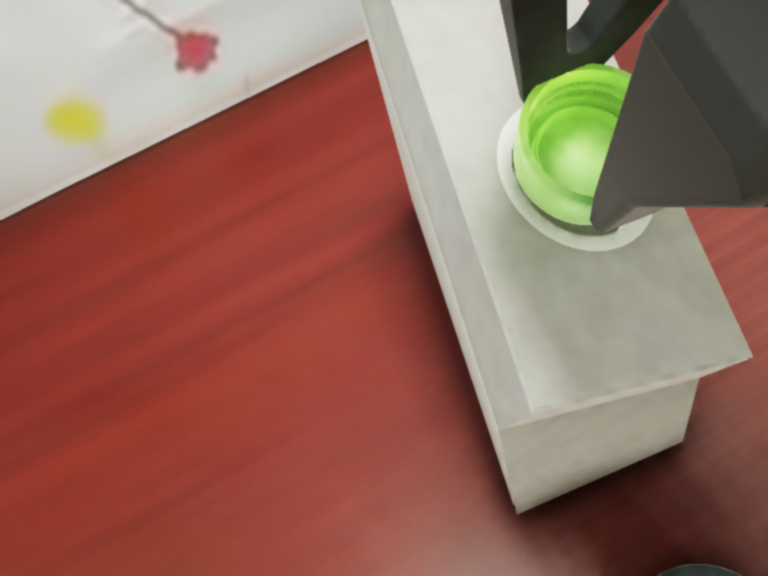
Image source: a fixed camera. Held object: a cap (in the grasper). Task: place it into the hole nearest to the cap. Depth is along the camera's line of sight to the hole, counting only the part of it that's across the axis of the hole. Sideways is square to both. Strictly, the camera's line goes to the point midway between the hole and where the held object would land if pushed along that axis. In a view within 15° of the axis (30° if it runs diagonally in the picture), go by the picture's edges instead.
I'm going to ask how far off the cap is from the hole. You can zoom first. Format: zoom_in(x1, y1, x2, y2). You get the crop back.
zoom_in(450, 80, 680, 310)
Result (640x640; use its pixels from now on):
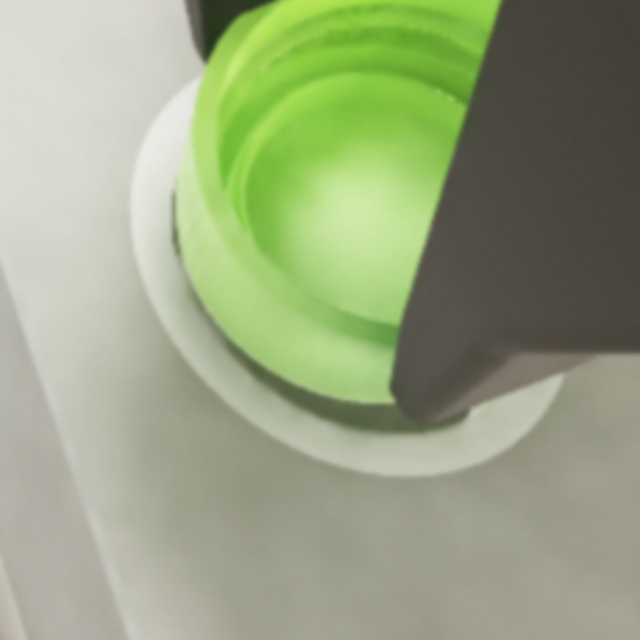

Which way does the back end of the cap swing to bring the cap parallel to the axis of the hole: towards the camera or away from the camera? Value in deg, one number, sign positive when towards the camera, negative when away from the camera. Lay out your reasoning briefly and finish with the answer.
Leading end at [363, 227]
10 mm back along its center line: [397, 163]
If it were straight, that would be at [427, 152]
The difference has a component of 23.8 px towards the camera
At about 10.43 px/mm, that's 23.8 / 10.43 = 2.3 mm
Its back end leans asin(2.3 / 10) = 13° that way, so its leading end points away from the camera
=> -13

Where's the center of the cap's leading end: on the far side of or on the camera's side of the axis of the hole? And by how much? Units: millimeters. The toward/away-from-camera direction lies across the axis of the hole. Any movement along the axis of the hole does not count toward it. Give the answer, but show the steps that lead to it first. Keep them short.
Leading end at [363, 227], hole at [355, 253]
Gap along the axis ≈ 4.4 mm
Pushed straight in, it lands at [337, 257]
Its miss has a component of 14.0 px towards the camera
Scale that way ≈ 9.78 px/mm
Offset = 14.0 / 9.78 = 1.4 mm
=> 1.4 mm to the camera's side

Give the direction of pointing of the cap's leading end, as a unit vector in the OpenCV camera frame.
[0.04, 0.28, 0.96]

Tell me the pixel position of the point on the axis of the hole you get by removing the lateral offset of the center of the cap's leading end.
[381, 223]
